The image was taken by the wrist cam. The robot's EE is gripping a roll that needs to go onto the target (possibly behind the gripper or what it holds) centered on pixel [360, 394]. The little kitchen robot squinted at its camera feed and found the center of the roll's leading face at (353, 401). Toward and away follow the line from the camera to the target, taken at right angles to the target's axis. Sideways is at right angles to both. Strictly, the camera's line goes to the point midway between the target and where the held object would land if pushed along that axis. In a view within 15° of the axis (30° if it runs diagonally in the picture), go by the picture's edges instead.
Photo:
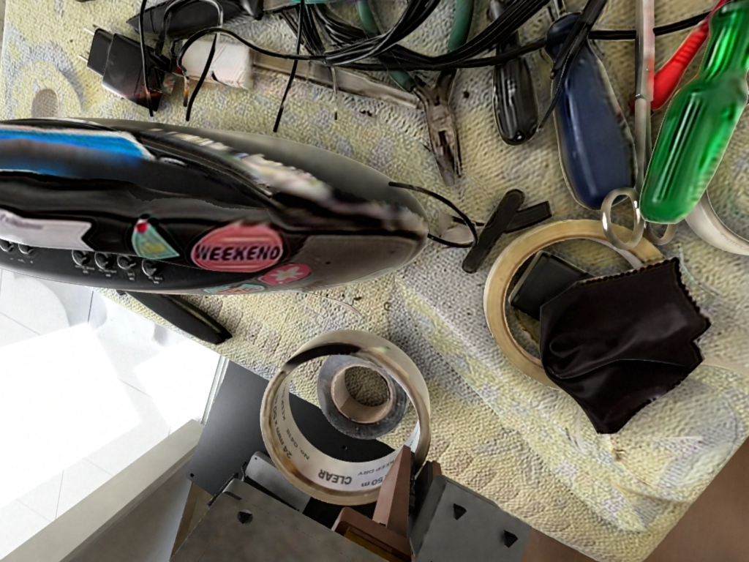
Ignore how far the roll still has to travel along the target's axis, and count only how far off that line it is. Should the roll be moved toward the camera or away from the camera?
away from the camera
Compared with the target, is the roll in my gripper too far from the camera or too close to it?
It's too close to the camera.
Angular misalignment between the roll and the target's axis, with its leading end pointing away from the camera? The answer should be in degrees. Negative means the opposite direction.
5
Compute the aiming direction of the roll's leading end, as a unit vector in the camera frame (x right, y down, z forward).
[0.12, -0.14, 0.98]
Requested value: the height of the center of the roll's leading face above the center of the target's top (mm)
30.9 mm
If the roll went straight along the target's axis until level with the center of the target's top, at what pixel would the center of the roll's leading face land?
(366, 379)
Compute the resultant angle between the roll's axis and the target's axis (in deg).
7°
